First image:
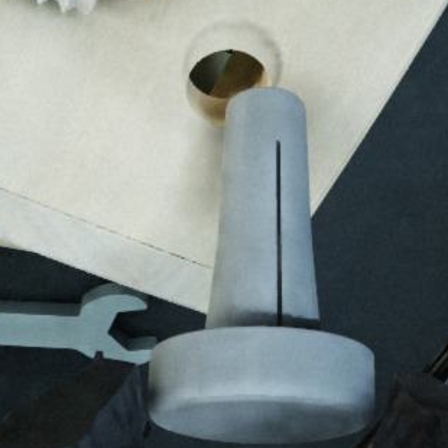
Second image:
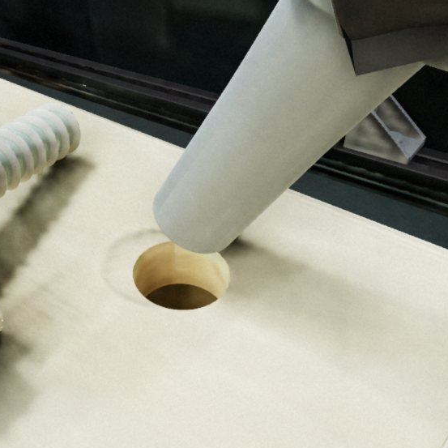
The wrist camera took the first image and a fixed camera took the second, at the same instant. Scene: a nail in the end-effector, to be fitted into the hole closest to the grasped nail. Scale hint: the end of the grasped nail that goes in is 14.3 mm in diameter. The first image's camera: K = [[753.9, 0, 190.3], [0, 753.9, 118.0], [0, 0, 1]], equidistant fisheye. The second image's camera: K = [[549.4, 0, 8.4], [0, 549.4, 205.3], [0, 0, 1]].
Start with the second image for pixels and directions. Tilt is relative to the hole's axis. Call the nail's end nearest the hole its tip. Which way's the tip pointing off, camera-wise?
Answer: Away from the camera.
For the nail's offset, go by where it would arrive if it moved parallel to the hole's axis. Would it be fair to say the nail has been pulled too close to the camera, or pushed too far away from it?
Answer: pushed
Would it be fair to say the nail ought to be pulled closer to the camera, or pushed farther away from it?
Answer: pulled
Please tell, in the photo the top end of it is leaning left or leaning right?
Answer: right
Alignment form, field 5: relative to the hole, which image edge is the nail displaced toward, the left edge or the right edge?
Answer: Right edge
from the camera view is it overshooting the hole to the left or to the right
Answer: to the right
